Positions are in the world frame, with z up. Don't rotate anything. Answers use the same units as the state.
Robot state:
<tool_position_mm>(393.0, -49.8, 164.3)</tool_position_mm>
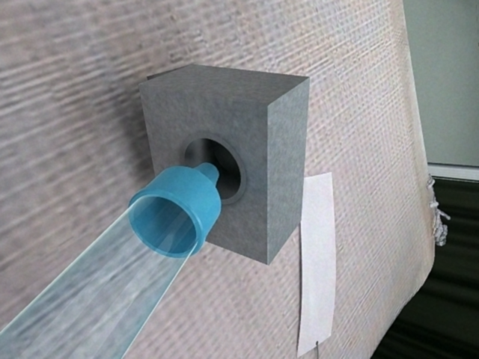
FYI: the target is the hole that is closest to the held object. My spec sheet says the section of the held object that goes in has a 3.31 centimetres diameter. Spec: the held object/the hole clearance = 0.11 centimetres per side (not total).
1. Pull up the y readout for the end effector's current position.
-49.8
